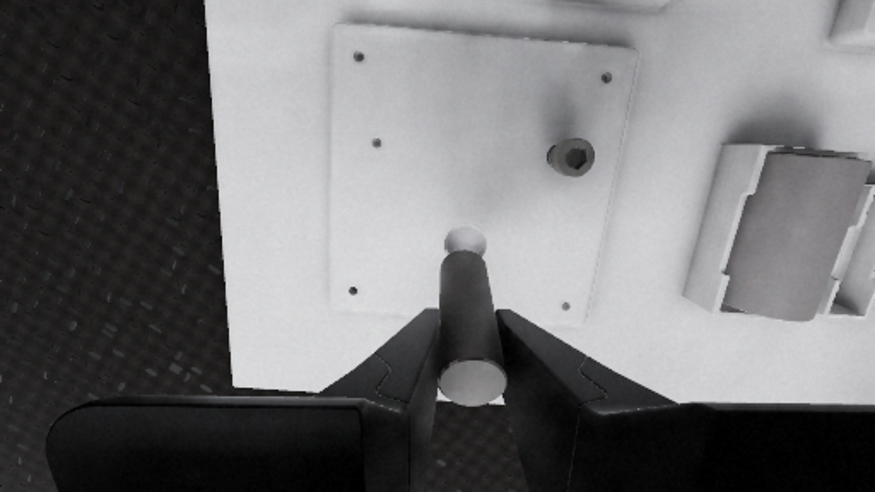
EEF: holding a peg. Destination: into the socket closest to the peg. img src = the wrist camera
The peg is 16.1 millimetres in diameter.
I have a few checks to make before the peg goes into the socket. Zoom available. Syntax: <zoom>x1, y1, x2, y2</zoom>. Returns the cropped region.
<zoom>330, 180, 550, 400</zoom>
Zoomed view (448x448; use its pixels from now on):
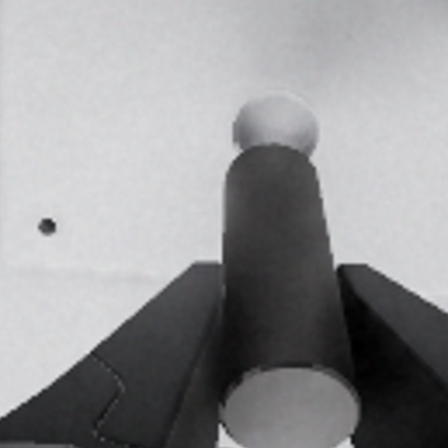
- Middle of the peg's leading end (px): (271, 183)
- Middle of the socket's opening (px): (275, 133)
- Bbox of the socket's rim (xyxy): [233, 91, 318, 174]
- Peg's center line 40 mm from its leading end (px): (285, 356)
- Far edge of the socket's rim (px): (285, 173)
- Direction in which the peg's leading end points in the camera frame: [0.02, -0.48, 0.88]
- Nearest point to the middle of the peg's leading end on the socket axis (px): (286, 170)
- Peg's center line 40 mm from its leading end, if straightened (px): (294, 291)
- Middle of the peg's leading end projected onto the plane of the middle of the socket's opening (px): (262, 144)
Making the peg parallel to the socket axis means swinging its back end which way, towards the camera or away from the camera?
Towards
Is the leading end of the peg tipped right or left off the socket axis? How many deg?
Right, 4°
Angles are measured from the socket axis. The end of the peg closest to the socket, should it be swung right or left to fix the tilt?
It should be swung left.
